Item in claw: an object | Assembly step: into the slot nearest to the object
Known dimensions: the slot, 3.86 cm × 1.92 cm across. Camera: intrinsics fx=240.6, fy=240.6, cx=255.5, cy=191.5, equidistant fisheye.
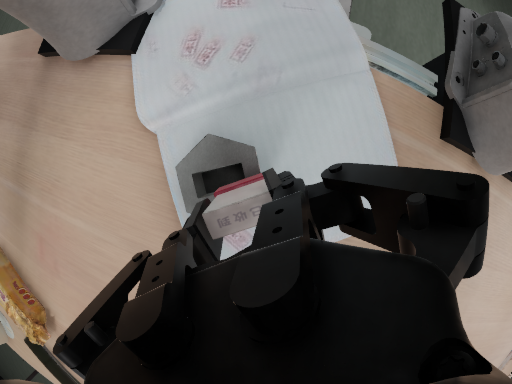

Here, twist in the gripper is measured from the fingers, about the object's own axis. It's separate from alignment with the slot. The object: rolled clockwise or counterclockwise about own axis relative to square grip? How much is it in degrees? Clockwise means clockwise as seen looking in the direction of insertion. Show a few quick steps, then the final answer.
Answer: Across its leading end, its midline runs from (222, 199) to (271, 182)
Square in the fingers, that would run from (223, 201) to (270, 180)
So it's rolled about 6° clockwise
=> 6° clockwise
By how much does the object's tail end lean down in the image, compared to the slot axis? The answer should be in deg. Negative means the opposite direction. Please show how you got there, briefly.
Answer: Leading end at (246, 191)
50 mm back along its center line: (242, 208)
If it were straight, that would be at (240, 201)
The difference has a component of 6.7 px down in the image
At about 1.89 px/mm, that's 6.7 / 1.89 = 3.5 mm
Its tail end leans asin(3.5 / 50) = 4° that way, so its leading end points up in the image
=> 4
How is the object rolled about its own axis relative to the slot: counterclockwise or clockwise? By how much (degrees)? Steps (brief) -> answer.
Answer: Across its leading end, its midline runs from (222, 199) to (271, 182)
Matched to the slot, that would run from (221, 196) to (272, 185)
So it's rolled about 6° counterclockwise
=> 6° counterclockwise
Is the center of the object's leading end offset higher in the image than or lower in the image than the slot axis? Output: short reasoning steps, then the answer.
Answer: Leading end at (246, 191), slot at (218, 180)
Gap along the axis ≈ 1.2 mm
Pushed straight in, it lands at (246, 191)
Its miss has a component of 10.6 px down in the image
Scale that way ≈ 1.36 px/mm
Offset = 10.6 / 1.36 = 7.8 mm
=> Lower
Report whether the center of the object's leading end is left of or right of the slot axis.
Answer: Right
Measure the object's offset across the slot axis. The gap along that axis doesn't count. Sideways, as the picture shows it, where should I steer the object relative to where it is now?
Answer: Further left
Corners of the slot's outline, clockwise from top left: (191, 173), (241, 161), (247, 187), (197, 198)
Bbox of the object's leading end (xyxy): [218, 170, 275, 210]
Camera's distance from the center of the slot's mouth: 17.8 cm
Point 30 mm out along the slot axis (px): (209, 183)
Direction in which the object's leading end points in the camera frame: [0.01, -0.19, 0.98]
